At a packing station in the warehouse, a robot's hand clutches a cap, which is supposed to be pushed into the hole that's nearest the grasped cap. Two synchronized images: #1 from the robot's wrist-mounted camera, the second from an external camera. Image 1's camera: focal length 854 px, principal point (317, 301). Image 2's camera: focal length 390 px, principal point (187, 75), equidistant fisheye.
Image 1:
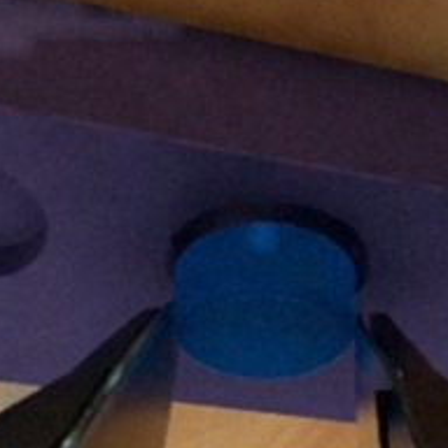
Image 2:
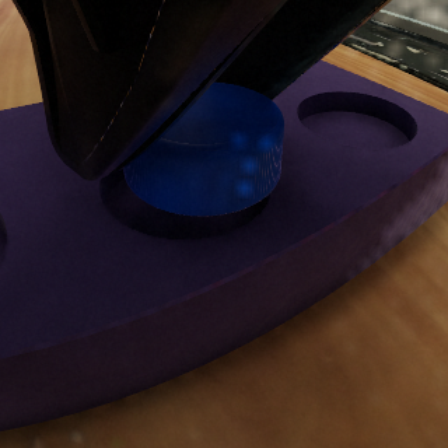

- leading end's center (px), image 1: (265, 278)
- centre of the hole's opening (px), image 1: (267, 267)
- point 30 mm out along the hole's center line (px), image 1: (263, 419)
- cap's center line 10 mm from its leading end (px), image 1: (264, 328)
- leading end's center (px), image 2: (202, 165)
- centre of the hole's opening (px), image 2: (185, 179)
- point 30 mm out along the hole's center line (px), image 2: (183, 40)
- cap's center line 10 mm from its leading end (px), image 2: (202, 119)
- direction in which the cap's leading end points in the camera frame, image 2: [0.02, 0.93, 0.36]
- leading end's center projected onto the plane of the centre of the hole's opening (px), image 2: (202, 189)
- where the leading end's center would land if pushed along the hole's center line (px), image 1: (266, 251)
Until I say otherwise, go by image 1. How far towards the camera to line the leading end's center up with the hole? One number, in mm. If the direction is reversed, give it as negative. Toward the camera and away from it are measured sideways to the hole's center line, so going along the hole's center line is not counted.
-4.9
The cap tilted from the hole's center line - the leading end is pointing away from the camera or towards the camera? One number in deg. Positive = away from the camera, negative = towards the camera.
0
